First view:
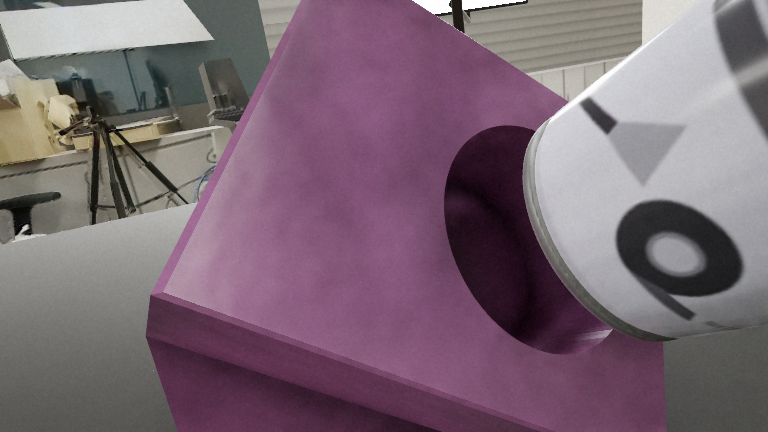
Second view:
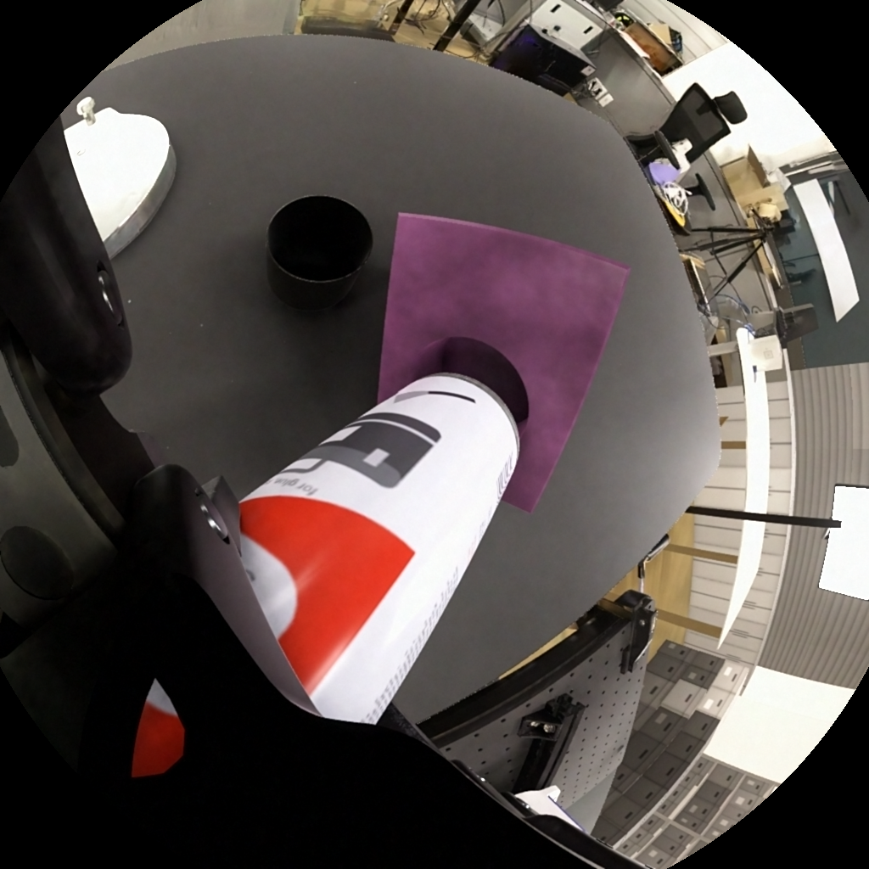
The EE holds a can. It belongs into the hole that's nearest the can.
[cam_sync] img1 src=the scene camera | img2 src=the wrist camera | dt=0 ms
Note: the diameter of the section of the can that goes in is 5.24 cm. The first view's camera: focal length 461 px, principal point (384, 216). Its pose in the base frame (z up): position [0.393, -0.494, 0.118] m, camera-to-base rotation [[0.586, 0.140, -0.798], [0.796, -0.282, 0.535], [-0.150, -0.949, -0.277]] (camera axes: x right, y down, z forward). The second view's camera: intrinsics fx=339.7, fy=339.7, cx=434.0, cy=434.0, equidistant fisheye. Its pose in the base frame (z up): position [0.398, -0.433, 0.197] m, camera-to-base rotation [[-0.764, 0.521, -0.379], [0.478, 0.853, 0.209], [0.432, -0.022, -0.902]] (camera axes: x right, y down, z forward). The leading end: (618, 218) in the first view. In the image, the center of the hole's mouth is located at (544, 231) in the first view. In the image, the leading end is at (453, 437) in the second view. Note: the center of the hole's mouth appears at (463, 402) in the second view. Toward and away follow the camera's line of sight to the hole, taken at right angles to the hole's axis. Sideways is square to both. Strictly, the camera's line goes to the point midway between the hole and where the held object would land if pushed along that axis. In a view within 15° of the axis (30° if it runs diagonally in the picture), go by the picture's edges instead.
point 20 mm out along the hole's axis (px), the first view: (620, 199)
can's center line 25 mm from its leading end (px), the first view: (740, 163)
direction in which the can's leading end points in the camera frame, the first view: [-0.41, 0.38, 0.83]
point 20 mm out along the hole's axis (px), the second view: (440, 423)
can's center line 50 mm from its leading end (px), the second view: (384, 516)
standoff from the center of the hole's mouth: 12 mm
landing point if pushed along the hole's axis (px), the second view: (465, 424)
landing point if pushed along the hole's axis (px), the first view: (574, 234)

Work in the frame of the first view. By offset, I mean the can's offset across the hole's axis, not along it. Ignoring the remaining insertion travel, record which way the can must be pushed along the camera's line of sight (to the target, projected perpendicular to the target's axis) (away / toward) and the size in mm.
Toward, 9 mm

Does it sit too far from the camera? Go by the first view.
Yes.

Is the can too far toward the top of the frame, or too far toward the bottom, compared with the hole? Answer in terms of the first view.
Too far toward the bottom

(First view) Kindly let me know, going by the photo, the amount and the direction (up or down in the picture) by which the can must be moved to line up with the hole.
Up, 3 mm

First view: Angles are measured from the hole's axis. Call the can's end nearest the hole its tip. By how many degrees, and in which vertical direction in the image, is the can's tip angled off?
4° down

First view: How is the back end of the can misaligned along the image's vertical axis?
Tilted up
